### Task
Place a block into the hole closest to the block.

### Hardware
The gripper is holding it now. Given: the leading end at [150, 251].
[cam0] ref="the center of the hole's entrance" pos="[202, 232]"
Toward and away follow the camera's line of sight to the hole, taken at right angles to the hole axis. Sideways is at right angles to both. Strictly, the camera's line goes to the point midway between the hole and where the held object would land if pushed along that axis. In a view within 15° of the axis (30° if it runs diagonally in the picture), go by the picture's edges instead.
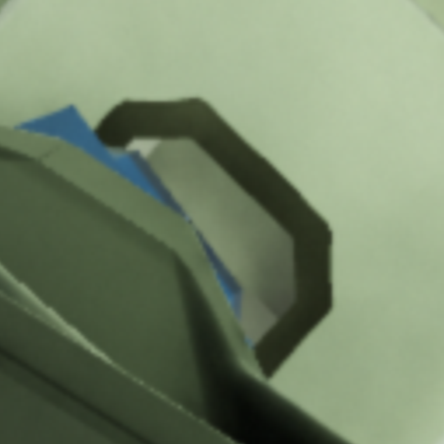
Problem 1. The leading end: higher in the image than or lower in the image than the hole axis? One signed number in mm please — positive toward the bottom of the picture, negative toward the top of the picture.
-0.4
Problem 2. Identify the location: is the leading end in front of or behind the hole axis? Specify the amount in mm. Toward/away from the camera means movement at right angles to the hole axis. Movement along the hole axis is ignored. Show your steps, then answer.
Leading end at [150, 251], hole at [202, 232]
Gap along the axis ≈ 15.9 mm
Pushed straight in, it lands at [219, 217]
Its miss has a component of 21.9 px toward the viewer
Scale that way ≈ 11.81 px/mm
Offset = 21.9 / 11.81 = 1.9 mm
Answer: 1.9 mm in front
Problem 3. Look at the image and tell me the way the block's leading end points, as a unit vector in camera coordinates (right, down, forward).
[0.39, -0.18, 0.90]
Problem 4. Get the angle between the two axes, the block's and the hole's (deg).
0
